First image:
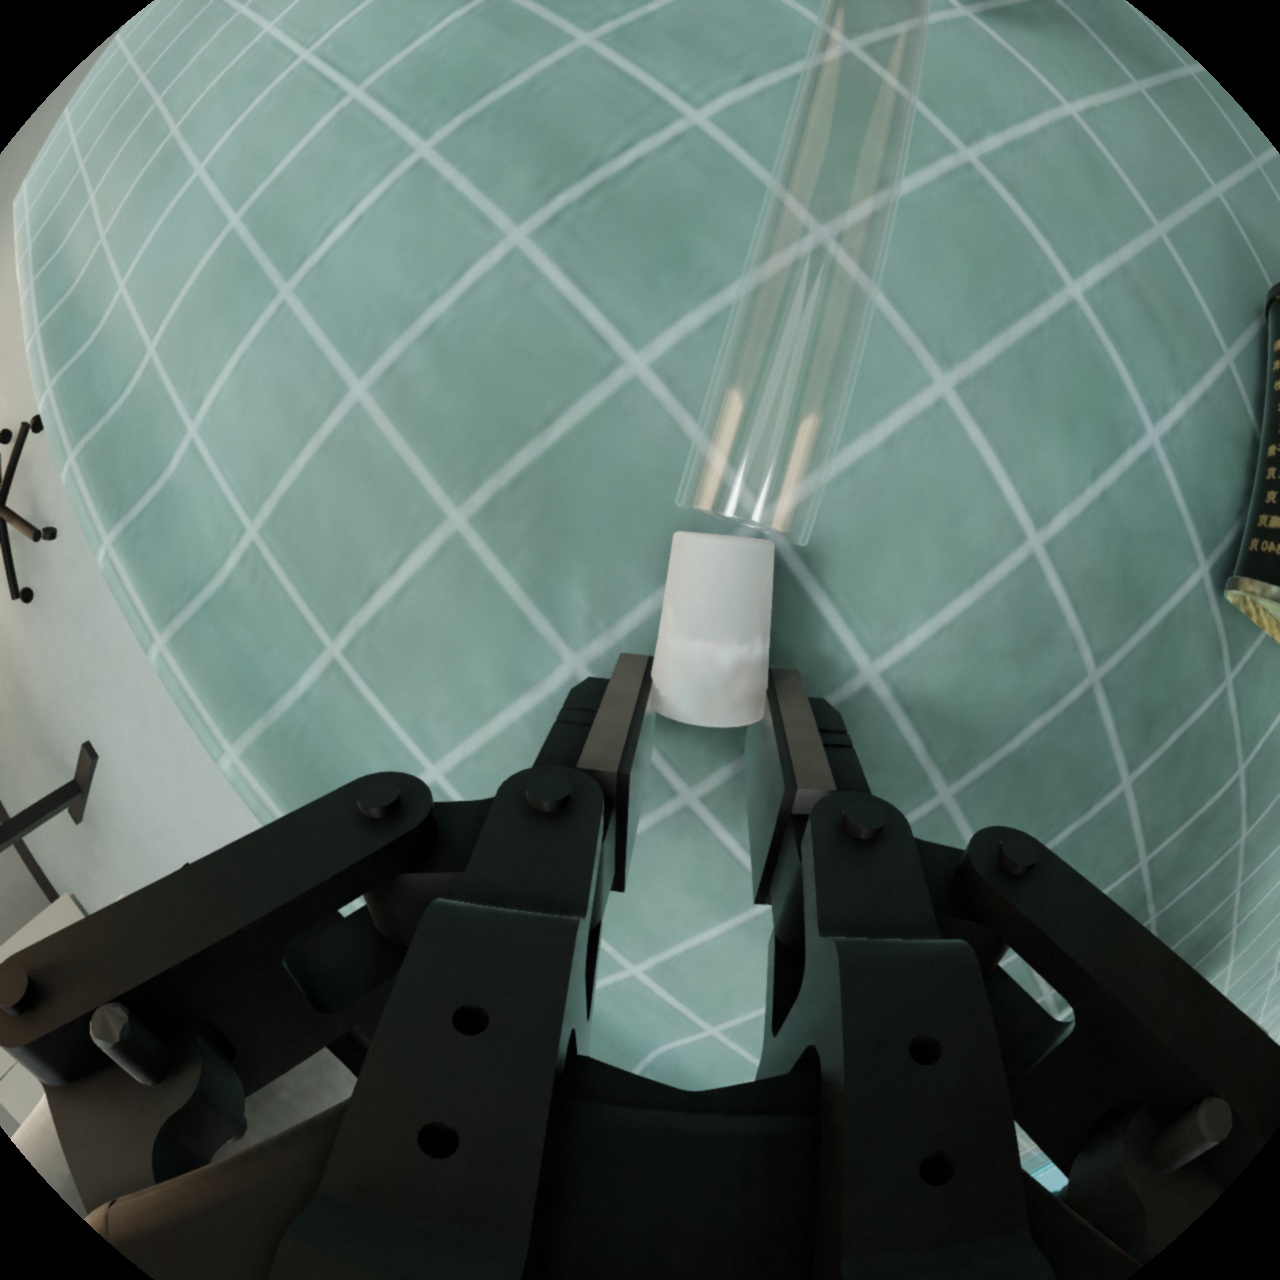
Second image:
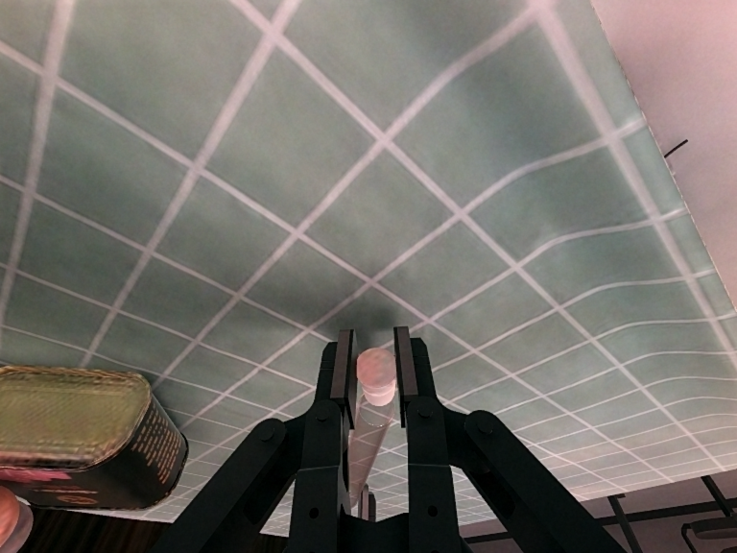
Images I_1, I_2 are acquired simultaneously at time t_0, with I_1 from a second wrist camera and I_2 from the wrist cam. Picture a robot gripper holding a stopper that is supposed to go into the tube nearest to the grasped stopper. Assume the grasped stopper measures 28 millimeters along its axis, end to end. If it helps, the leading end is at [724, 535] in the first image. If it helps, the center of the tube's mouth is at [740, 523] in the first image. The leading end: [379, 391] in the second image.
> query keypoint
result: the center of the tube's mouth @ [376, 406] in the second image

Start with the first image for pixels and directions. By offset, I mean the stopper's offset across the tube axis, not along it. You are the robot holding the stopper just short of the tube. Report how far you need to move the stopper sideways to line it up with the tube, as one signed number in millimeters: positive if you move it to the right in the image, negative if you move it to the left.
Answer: +2 mm
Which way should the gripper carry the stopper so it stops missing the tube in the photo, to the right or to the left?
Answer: It should carry it to the right.
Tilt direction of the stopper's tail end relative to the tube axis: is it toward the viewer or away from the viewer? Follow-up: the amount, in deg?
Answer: 3 deg toward
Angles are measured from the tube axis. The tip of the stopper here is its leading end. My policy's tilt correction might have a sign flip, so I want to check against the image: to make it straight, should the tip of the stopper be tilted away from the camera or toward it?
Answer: The tip should be tilted toward the camera.
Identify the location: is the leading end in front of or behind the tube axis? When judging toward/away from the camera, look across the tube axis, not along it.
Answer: behind
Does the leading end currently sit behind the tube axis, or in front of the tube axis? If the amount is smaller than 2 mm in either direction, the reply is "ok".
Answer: behind
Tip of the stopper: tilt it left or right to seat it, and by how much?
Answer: Right by 12°
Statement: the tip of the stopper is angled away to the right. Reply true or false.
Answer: false
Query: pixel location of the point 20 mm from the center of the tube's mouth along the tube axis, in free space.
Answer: [700, 651]
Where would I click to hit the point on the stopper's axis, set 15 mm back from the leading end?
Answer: [715, 629]
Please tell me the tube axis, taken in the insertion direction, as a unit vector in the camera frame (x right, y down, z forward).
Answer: [0.27, -0.92, -0.29]
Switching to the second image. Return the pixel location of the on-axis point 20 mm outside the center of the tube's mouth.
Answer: [382, 387]
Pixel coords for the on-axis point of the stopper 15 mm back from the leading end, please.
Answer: [377, 378]
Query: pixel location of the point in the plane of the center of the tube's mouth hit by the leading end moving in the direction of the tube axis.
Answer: [378, 393]
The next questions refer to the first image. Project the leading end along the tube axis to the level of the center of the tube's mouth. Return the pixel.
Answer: [729, 518]
